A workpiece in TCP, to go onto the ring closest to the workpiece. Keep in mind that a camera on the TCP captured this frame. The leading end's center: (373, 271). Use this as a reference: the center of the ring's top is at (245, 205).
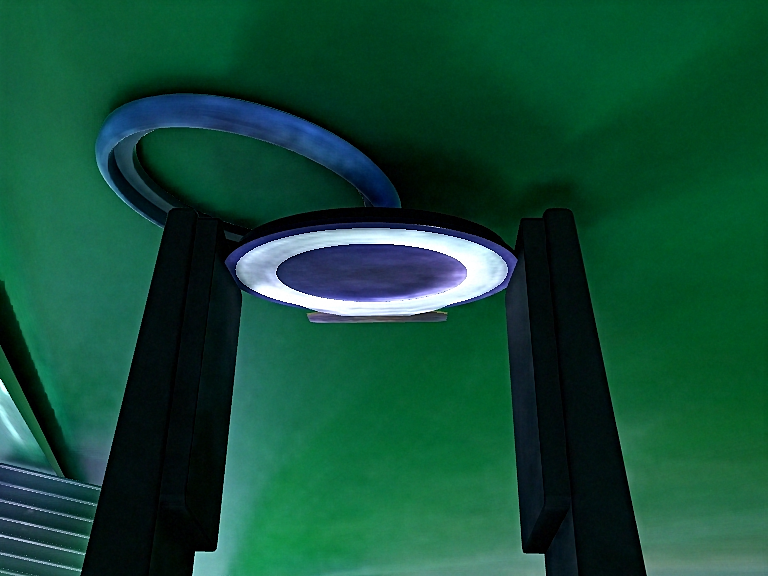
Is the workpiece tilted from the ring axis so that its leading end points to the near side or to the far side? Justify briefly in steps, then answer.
If it were straight, the workpiece would be seen about 68° from end-on
It's seen about 72° from end-on
Its tail end leans 72 - 68 = 4° to the far side, so its leading end points to the near side
So: near side
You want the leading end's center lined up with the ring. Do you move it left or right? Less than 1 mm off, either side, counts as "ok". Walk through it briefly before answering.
Leading end at (373, 271), ring at (245, 205)
Gap along the axis ≈ 7.4 mm
Pushed straight on, it lands at (382, 230)
Its miss has a component of 138.6 px right
Scale that way ≈ 6.26 px/mm
Offset = 138.6 / 6.26 = 22.1 mm
So: left
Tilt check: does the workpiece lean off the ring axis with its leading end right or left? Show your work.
Leading end at (373, 271)
10 mm back along its center line: (373, 333)
If it were straight, that would be at (360, 331)
The difference has a component of 13.5 px right
At about 6.51 px/mm, that's 13.5 / 6.51 = 2.1 mm
Its tail end leans asin(2.1 / 10) = 12° that way, so its leading end points left
So: left
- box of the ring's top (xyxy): [95, 119, 395, 271]
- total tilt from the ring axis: 12°
